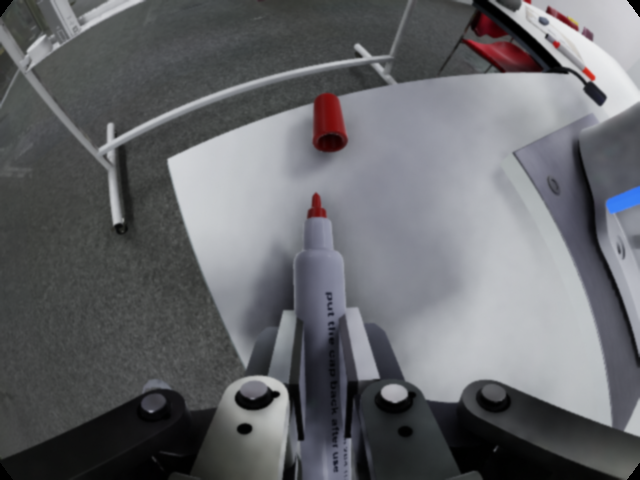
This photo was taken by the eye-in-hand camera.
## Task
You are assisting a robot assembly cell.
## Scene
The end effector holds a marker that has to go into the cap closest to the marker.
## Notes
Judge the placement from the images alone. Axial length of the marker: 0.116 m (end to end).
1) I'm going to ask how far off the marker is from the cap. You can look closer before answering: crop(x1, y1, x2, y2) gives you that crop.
crop(180, 60, 400, 280)
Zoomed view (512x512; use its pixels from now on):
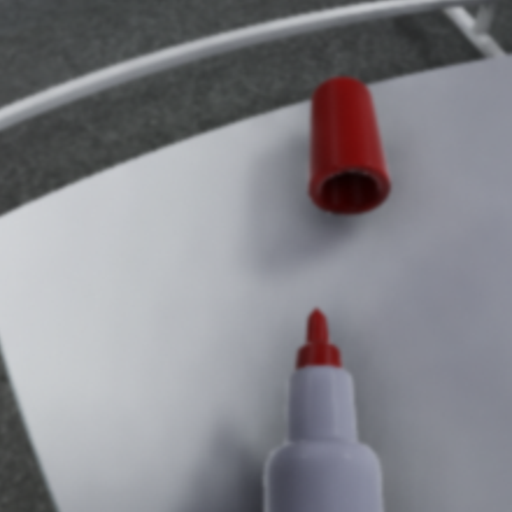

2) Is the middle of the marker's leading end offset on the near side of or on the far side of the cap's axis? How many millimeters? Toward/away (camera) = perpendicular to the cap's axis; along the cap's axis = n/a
7 mm to the near side

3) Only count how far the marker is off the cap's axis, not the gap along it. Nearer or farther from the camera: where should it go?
farther

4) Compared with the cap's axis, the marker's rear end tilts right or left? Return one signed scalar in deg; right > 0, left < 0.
0

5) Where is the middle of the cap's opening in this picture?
(349, 192)

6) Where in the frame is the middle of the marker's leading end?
(316, 306)

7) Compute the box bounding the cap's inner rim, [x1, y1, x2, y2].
[319, 173, 380, 210]

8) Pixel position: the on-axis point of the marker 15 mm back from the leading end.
(319, 393)

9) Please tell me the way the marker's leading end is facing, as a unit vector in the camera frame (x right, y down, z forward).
[-0.04, -0.95, 0.30]

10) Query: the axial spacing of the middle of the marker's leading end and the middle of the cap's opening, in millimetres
28

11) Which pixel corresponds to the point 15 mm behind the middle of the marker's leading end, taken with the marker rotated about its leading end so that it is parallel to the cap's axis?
(320, 393)

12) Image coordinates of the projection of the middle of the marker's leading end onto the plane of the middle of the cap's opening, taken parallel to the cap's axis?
(310, 173)
